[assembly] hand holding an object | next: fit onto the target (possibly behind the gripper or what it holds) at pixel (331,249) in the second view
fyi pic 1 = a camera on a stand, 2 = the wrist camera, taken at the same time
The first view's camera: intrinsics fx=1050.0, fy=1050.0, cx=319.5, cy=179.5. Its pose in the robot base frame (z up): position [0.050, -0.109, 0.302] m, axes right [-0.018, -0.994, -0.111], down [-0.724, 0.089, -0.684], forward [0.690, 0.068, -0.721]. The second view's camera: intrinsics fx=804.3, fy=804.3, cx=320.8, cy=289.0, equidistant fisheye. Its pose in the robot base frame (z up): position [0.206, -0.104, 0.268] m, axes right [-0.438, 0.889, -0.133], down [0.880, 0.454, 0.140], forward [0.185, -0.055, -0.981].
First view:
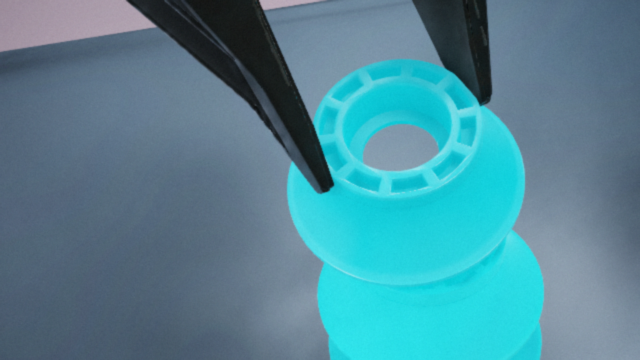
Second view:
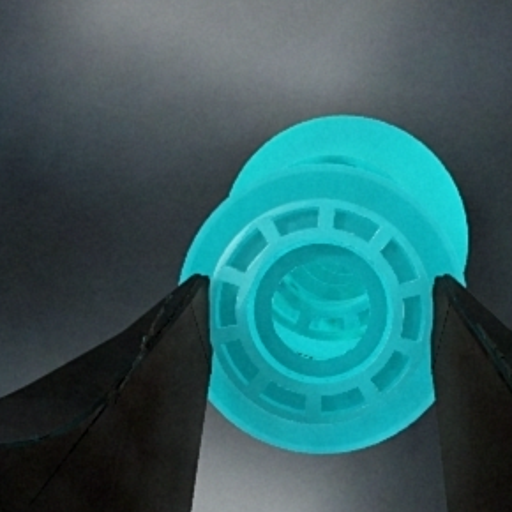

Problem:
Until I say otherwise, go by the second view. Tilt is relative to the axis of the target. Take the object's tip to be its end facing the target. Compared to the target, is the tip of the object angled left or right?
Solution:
Left.

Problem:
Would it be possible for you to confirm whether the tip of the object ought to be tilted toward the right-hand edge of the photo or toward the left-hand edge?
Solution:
It ought to be tilted toward the right-hand edge.

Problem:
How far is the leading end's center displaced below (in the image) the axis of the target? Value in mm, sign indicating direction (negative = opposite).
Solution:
12.2

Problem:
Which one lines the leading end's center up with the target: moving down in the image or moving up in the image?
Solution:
Up

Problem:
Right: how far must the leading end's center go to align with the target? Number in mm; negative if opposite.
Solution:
1.2

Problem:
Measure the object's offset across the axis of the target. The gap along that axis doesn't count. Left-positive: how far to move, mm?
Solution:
-1.2 mm

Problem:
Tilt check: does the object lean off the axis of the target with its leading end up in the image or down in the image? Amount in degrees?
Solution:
Down, 8°

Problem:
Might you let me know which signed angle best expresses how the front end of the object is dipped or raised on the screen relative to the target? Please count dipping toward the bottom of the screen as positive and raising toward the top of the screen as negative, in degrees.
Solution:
+8°
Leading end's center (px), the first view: [404, 181]
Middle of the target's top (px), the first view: [425, 230]
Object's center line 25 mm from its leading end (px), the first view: [396, 126]
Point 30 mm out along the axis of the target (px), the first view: [420, 149]
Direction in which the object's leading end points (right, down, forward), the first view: [0.14, 0.54, 0.83]
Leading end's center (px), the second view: [321, 308]
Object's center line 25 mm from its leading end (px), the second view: [319, 311]
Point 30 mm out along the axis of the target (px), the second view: [311, 264]
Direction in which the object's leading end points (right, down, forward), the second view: [0.02, 0.00, 1.00]
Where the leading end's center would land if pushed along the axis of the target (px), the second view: [326, 303]
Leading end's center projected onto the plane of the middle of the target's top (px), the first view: [405, 199]

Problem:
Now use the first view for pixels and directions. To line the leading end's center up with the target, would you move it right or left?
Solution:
Right

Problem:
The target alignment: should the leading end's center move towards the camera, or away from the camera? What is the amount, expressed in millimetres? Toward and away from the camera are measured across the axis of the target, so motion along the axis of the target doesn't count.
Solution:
Towards, 11.3 mm

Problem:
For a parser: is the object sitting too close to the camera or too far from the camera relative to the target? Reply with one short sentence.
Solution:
It is too far from the camera.
